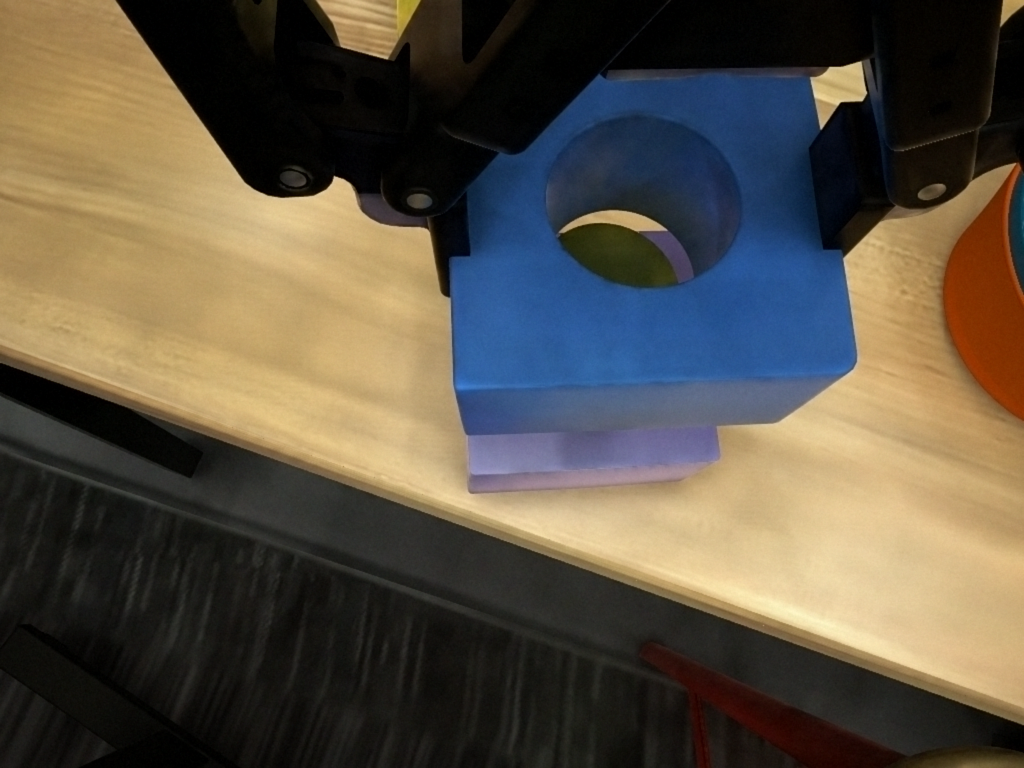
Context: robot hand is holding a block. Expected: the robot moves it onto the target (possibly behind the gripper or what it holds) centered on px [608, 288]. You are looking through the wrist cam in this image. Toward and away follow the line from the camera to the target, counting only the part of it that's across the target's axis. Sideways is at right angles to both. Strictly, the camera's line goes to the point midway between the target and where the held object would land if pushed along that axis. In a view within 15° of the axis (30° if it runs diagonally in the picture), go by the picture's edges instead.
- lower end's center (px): x=614, y=279
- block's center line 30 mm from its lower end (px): x=635, y=218
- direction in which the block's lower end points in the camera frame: [-0.01, 0.28, 0.96]
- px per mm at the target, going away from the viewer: 3.5
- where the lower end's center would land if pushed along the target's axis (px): x=607, y=293
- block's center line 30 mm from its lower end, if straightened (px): x=645, y=218
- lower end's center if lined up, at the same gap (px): x=616, y=273
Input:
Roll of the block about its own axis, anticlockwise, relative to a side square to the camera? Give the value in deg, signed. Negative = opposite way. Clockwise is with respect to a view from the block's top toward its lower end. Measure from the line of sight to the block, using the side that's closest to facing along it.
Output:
22
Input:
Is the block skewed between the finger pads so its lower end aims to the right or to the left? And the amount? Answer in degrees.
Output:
right, 1°
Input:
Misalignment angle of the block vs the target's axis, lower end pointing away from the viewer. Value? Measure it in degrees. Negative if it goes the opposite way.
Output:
2
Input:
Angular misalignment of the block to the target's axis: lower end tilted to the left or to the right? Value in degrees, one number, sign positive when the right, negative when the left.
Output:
4
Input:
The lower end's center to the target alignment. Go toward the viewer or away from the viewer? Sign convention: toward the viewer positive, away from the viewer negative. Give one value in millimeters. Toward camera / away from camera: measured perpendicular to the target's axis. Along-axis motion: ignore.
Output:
-1.7
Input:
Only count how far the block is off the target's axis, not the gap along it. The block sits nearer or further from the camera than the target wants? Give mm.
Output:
Nearer, 1.7 mm.
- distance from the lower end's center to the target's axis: 1.8 mm
